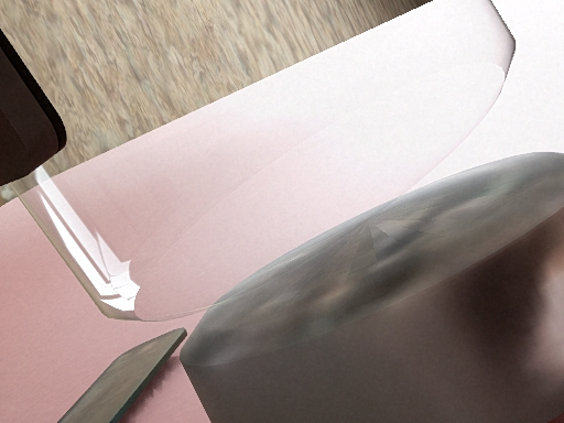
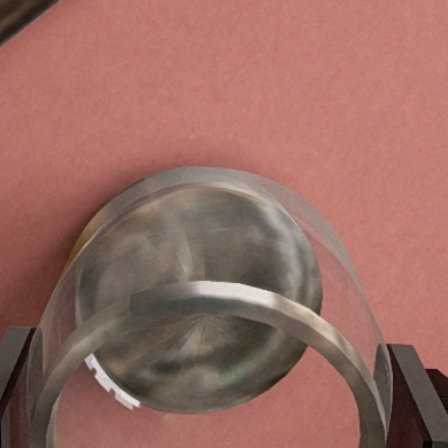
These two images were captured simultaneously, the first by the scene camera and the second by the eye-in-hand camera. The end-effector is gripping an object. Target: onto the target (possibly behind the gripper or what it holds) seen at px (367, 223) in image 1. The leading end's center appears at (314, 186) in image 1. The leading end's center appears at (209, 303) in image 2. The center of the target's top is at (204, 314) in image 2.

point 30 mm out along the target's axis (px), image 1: (281, 45)
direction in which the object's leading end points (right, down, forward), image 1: [0.55, 0.81, 0.23]
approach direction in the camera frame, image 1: [0.43, 0.89, 0.12]
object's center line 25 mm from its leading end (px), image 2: (208, 352)
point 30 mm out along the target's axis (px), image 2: (225, 372)
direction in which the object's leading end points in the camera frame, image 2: [0.03, -0.29, 0.96]
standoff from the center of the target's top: 8.0 mm
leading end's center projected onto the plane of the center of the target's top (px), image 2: (204, 290)
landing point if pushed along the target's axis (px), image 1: (336, 232)
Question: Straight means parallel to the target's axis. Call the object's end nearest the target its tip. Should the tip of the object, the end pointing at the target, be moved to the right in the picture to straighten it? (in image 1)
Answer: No
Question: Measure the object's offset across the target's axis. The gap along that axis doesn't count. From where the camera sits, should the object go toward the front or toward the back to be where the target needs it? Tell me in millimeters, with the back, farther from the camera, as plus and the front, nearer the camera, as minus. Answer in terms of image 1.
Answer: -5.5 mm
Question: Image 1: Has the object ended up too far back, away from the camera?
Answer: Yes
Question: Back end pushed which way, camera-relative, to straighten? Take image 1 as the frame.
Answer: Away from the camera.
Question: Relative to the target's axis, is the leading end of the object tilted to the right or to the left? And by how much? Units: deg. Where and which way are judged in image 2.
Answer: 10 degrees right
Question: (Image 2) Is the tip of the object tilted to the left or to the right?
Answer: The tip is tilted to the right.
